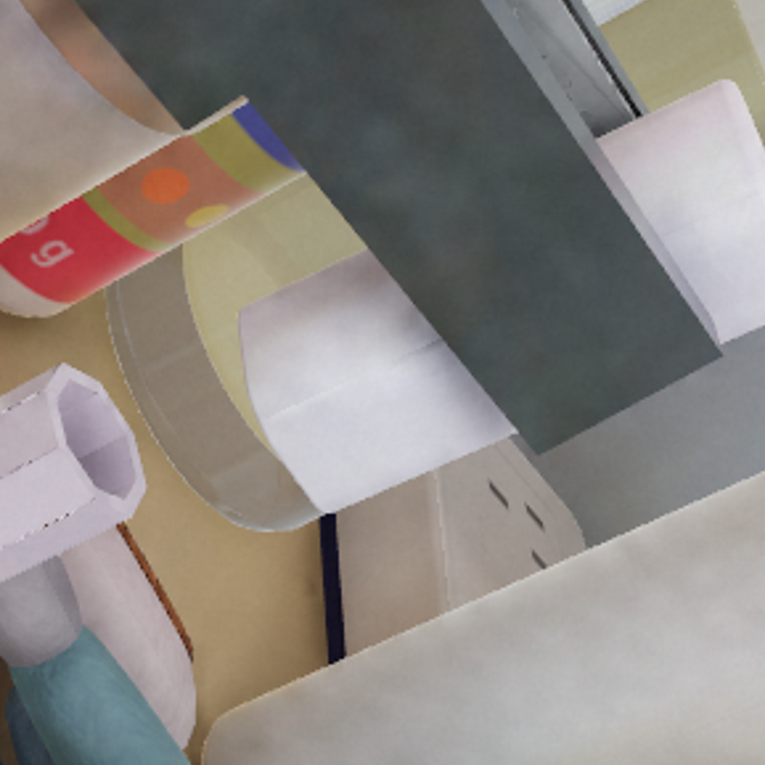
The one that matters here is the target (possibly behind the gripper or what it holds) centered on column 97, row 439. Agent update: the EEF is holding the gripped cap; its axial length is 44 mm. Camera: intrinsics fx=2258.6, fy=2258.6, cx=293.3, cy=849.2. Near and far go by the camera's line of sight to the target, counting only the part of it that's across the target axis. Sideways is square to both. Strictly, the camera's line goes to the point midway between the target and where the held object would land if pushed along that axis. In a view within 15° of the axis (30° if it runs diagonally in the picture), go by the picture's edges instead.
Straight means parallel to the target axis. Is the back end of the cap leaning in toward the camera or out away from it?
away

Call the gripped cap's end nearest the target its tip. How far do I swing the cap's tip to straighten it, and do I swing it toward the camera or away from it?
7.0°, away from the camera

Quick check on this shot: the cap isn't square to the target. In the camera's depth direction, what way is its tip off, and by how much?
Toward the camera, 7.0°

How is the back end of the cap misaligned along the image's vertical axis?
Tilted down

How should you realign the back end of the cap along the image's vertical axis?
Tilt it up

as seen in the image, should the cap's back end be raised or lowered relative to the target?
it should be raised.

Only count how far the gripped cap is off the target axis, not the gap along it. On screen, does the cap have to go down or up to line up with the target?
Up
